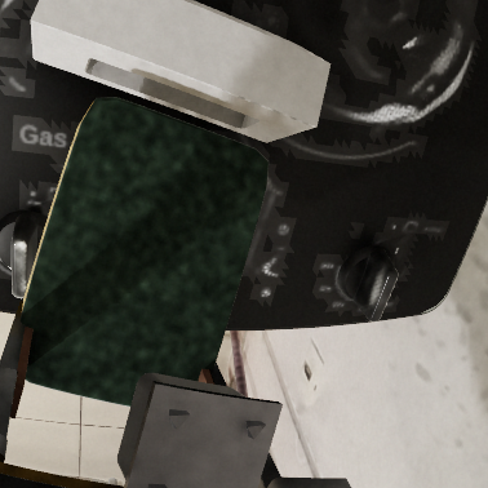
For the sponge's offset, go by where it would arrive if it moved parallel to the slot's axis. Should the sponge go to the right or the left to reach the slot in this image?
The left
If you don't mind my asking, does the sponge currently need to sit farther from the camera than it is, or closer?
farther
